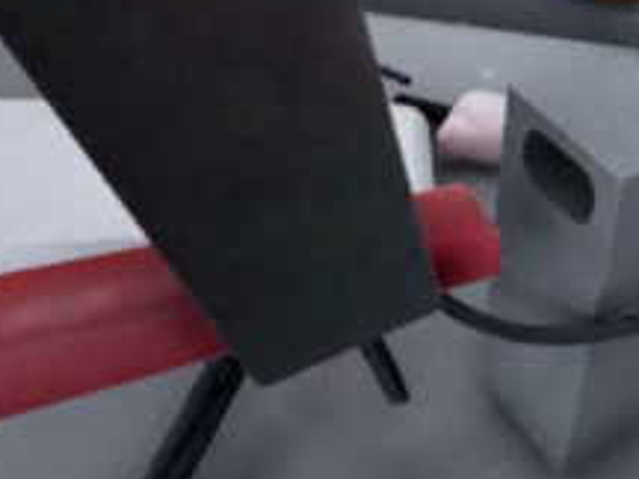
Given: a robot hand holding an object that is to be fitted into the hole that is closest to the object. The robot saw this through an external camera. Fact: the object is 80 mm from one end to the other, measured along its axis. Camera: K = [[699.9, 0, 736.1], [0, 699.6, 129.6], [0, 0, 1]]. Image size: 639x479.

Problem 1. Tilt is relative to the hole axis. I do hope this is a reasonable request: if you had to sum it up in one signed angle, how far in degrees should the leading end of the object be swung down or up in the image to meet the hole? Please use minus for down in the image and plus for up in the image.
+7°
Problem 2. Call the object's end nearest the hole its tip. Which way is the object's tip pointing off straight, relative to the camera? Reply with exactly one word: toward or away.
toward
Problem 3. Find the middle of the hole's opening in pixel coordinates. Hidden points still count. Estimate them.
(557,176)
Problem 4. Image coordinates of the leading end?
(482,227)
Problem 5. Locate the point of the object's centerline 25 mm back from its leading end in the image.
(332,263)
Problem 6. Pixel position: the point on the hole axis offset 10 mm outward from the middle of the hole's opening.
(513,191)
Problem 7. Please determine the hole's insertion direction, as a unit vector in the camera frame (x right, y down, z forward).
[0.65, -0.24, 0.72]
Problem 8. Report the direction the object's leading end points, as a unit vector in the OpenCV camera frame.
[0.76, -0.15, 0.64]
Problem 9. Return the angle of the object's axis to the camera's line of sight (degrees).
71
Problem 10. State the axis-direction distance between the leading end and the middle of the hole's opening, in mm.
16.8
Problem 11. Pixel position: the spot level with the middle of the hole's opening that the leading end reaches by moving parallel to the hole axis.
(556,200)
